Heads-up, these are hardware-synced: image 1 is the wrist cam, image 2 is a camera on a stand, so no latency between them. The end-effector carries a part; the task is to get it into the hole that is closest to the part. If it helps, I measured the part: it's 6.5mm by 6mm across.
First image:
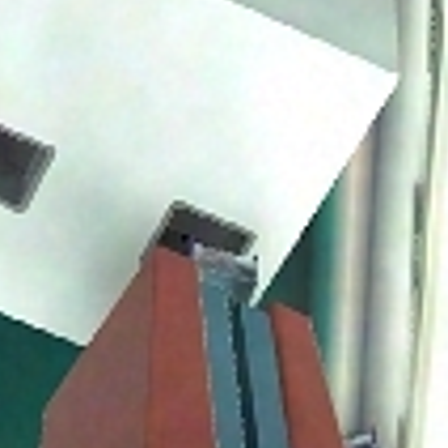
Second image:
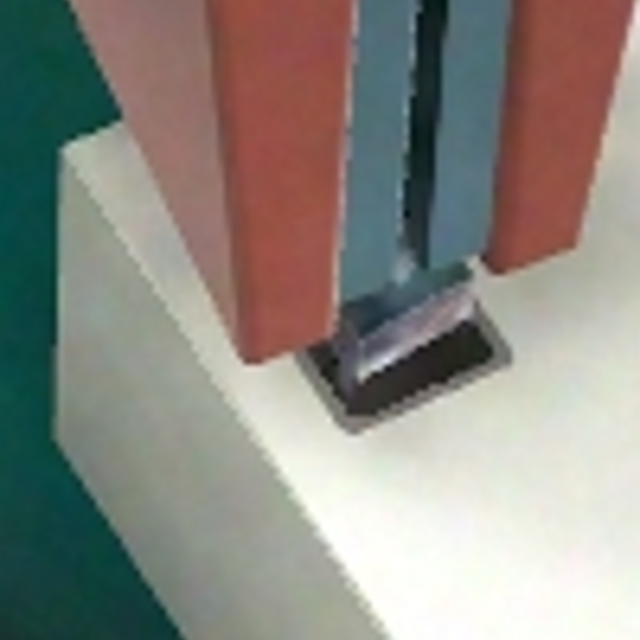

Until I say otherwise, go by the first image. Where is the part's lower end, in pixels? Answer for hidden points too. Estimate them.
(213, 268)

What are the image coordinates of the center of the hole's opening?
(197, 248)

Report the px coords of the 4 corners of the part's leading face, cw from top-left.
(190, 234), (257, 255), (236, 300), (170, 280)

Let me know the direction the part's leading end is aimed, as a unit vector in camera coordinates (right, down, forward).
[0.02, -0.55, 0.84]

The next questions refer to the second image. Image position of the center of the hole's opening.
(388, 332)

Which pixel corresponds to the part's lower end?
(374, 317)

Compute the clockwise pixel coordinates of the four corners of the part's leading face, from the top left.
(279, 309), (401, 239), (469, 325), (347, 396)

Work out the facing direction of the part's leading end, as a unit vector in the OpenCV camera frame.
[0.00, 0.51, 0.86]

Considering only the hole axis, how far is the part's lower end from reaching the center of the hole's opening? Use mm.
3.3 mm

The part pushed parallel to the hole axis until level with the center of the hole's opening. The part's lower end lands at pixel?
(372, 359)

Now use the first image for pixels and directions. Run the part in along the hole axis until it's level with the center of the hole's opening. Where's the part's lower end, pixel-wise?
(214, 246)

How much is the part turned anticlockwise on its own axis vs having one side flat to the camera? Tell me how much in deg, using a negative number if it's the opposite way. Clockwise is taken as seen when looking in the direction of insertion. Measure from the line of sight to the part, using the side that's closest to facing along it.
-21

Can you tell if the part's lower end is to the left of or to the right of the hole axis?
Right

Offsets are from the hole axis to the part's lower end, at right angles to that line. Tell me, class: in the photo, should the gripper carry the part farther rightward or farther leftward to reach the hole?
It should carry it farther leftward.
